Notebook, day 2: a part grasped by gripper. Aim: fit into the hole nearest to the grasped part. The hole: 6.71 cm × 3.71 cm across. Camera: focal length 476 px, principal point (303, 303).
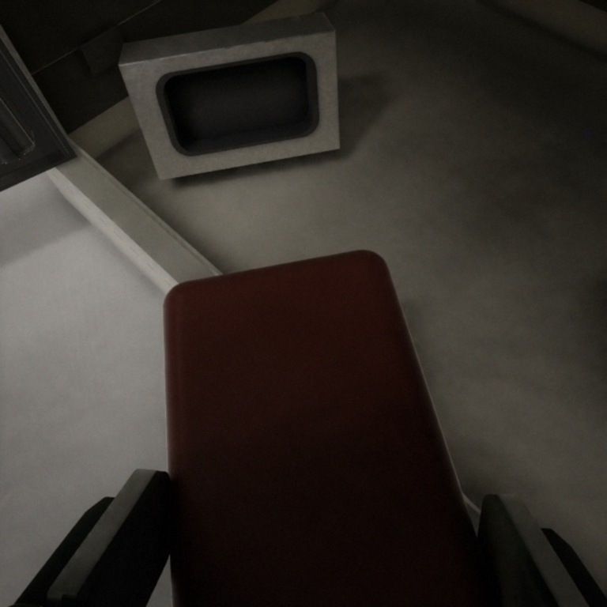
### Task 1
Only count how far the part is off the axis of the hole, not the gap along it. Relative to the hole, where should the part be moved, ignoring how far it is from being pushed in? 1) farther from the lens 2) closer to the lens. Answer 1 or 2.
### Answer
2

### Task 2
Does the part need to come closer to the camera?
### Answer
Yes.

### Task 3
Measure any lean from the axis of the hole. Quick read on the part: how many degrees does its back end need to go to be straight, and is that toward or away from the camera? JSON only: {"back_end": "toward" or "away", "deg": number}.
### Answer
{"back_end": "toward", "deg": 13}

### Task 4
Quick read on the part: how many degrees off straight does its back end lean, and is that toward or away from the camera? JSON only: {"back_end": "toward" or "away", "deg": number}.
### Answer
{"back_end": "away", "deg": 13}
